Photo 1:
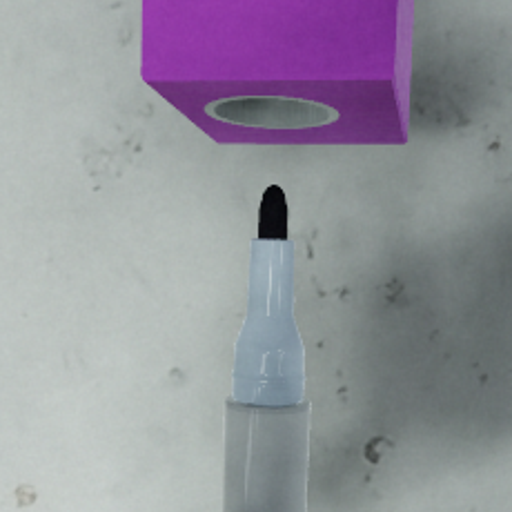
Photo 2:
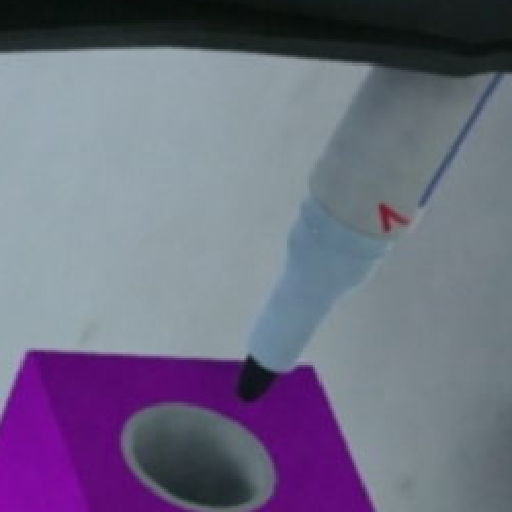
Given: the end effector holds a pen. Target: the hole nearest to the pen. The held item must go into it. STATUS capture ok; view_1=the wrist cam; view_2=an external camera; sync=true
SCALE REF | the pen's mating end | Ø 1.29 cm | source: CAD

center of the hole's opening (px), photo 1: (271, 113)
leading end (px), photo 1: (274, 184)
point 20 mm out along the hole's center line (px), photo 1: (267, 260)
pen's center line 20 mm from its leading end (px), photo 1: (269, 325)
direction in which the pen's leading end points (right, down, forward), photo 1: [0.04, -0.97, -0.24]
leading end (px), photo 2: (242, 400)
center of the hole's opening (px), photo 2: (198, 458)
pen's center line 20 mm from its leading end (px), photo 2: (317, 273)
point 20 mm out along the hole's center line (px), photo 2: (253, 329)
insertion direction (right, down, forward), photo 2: [-0.32, 0.75, 0.58]
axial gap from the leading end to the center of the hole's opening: 9.2 mm
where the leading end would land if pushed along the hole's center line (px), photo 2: (217, 458)
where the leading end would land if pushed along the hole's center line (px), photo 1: (276, 117)
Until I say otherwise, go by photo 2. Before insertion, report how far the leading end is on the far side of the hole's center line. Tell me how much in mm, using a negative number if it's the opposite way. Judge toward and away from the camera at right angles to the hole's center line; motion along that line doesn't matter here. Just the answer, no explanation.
1.4
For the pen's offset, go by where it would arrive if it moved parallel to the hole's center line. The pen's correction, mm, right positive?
-2.0 mm
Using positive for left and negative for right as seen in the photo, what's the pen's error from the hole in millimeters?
-2.0 mm
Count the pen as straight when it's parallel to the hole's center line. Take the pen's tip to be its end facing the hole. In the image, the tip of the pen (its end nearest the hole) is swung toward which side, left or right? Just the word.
left
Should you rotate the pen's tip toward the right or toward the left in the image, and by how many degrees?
Toward the right, 6°
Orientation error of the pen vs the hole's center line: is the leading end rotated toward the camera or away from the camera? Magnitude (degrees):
toward, 2°
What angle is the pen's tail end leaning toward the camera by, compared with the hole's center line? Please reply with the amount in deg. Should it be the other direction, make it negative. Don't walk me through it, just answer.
-2
